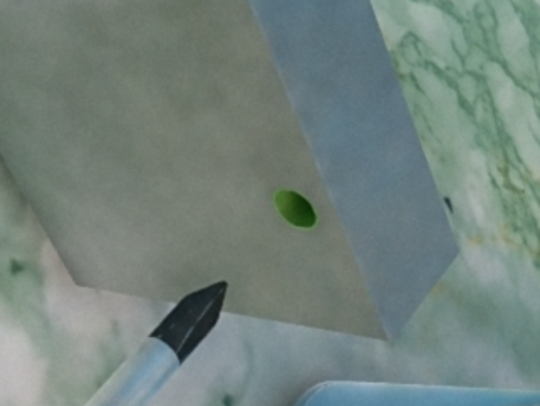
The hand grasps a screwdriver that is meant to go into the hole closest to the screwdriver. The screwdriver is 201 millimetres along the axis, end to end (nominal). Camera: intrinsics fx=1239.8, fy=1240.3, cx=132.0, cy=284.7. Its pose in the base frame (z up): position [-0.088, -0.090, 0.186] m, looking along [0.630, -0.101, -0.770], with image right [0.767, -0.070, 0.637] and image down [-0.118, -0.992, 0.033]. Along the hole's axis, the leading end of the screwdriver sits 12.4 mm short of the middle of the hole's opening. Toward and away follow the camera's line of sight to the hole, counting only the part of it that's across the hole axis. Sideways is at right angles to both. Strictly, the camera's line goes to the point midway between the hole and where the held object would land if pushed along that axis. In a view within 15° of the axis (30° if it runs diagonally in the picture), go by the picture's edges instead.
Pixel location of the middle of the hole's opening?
[295, 209]

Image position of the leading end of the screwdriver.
[224, 283]

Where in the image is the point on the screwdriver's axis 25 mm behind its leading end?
[117, 403]

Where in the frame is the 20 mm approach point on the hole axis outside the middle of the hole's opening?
[214, 301]

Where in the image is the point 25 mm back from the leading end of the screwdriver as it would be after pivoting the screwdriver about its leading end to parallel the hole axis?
[117, 405]

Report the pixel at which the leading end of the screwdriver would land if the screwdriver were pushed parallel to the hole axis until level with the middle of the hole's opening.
[272, 228]

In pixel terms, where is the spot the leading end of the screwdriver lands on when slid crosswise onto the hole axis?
[246, 265]

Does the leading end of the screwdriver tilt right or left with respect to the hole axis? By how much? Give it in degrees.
Right, 1 deg

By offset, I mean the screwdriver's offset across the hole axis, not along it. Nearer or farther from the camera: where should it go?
nearer

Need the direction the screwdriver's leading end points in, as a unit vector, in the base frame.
[0.84, 0.54, 0.00]

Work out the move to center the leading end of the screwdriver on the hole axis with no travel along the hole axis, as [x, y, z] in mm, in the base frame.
[-1.9, 2.9, 6.5]

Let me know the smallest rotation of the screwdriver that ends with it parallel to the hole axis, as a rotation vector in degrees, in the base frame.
[0, 0, 1]
